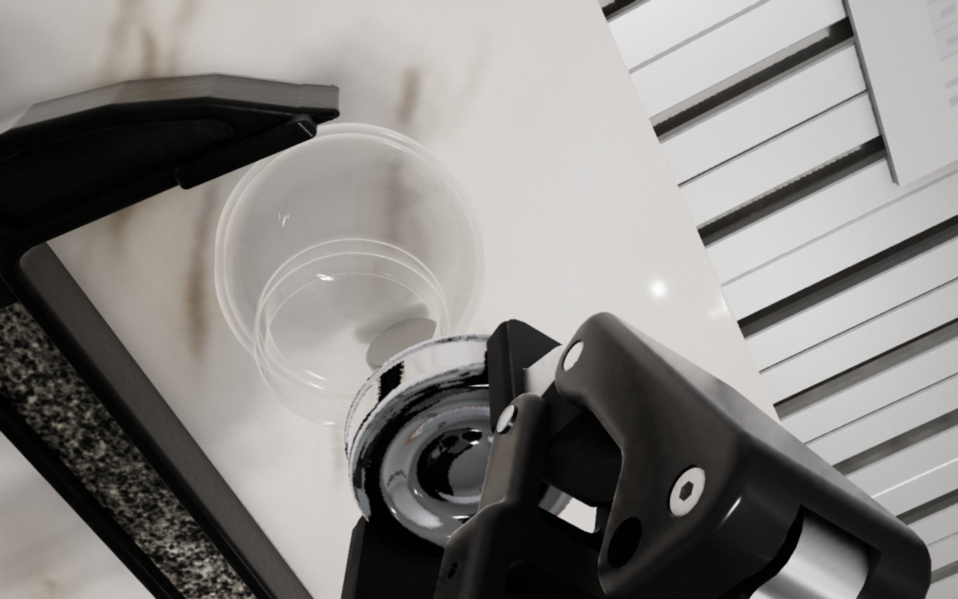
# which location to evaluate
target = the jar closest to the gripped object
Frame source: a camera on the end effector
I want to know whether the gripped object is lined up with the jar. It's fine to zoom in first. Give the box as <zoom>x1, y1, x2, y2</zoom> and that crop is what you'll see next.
<zoom>140, 9, 730, 599</zoom>
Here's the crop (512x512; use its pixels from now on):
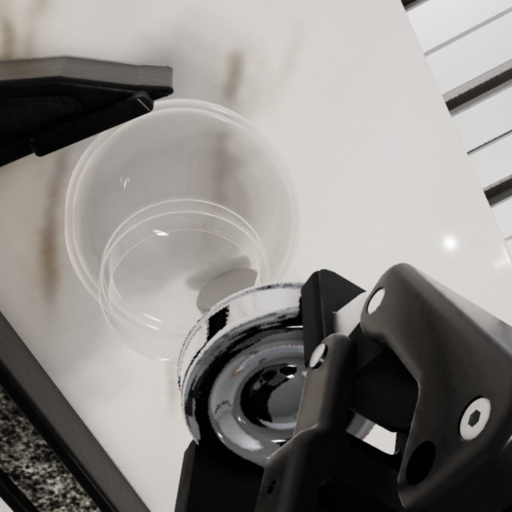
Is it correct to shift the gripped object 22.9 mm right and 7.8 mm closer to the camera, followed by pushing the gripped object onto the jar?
Not yet. That move goes the wrong way. Move the gripped object 22.9 mm left and 7.8 mm closer to the camera. Then guide it straight on.
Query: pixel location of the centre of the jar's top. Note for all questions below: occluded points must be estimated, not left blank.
[186, 298]
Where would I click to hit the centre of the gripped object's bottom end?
[279, 367]
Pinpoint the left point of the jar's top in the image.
[100, 307]
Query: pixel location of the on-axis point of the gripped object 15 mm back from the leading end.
[287, 404]
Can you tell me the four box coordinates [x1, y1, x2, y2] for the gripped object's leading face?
[177, 280, 379, 445]
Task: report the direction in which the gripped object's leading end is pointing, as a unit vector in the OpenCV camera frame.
[-0.14, -0.48, 0.87]
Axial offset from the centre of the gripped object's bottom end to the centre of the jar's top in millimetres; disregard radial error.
26.0 mm
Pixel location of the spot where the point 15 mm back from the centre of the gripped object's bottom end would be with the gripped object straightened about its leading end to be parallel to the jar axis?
[286, 405]
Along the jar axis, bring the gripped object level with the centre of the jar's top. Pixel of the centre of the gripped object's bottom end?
[269, 312]
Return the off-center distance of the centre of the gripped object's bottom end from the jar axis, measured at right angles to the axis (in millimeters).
24.2 mm
